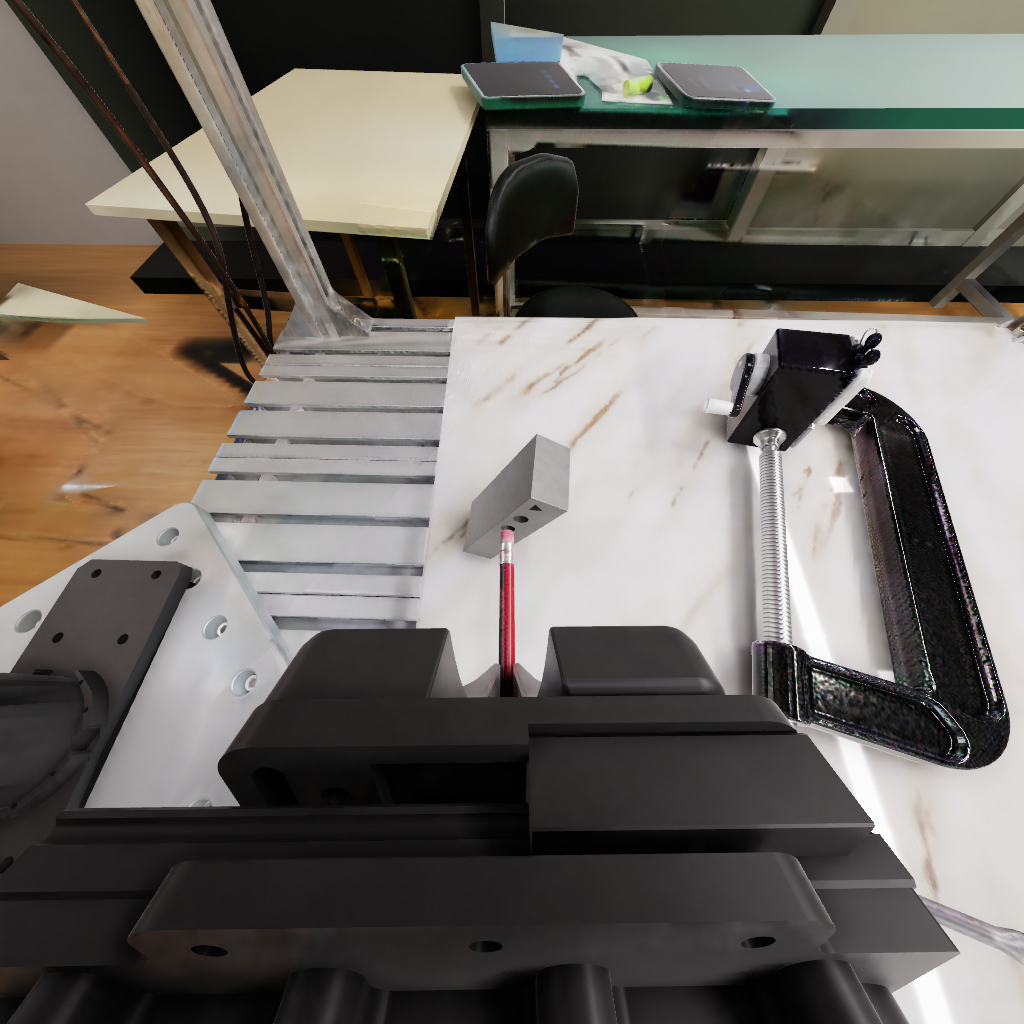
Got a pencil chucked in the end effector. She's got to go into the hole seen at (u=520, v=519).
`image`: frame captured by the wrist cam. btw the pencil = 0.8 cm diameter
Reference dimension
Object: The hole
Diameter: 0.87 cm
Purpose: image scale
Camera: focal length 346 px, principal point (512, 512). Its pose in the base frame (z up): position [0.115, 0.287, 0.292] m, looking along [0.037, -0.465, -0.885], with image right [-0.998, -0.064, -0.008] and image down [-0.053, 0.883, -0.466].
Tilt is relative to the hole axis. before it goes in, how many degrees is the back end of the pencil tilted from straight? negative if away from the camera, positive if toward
+2.8°
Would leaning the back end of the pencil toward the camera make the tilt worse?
Yes
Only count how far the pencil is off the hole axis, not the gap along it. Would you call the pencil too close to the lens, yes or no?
Yes
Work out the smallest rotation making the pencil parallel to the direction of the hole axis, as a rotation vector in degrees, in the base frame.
[-2, 0, -6]
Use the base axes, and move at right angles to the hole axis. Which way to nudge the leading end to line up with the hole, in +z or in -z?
-z
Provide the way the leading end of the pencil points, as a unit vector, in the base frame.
[0.07, -1.00, -0.04]
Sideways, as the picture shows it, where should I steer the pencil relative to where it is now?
Further right
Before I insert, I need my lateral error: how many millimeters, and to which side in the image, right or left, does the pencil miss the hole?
6.7 mm, left
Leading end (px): (507, 531)
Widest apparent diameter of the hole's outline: 16 px
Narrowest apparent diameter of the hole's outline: 7 px
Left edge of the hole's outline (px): (513, 518)
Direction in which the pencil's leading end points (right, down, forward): [-0.01, -0.86, 0.50]
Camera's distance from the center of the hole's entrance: 19.6 cm
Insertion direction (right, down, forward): [0.11, -0.88, 0.46]
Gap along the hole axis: 10.8 mm
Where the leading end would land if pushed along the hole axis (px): (509, 514)
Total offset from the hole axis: 8.2 mm
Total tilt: 6.8 degrees
